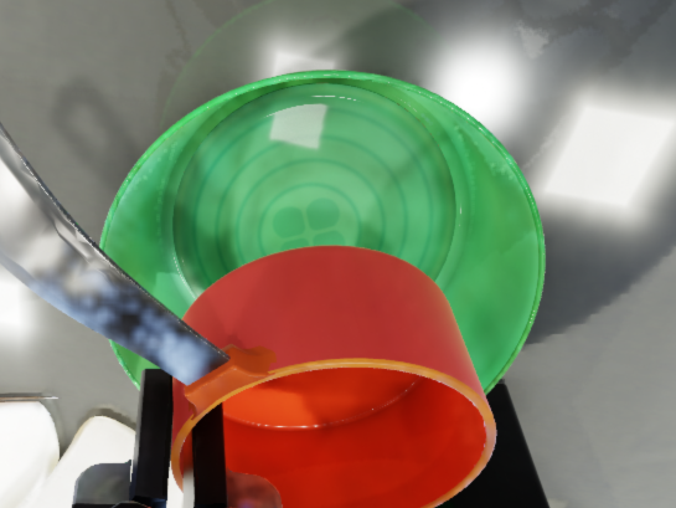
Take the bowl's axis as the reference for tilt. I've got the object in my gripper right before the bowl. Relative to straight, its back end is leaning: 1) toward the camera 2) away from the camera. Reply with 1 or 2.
2

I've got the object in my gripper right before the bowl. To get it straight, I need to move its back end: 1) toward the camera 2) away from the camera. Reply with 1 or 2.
1

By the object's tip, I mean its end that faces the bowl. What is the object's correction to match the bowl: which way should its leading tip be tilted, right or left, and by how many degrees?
Right, 8 degrees

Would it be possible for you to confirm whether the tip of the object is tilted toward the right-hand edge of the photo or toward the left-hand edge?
It is tilted toward the left-hand edge.

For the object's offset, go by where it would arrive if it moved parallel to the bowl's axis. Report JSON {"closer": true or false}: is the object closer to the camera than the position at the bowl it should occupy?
{"closer": false}

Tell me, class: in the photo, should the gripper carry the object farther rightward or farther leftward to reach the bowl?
It should carry it farther rightward.

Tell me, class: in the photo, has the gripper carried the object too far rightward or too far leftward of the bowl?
It has carried it too far leftward.
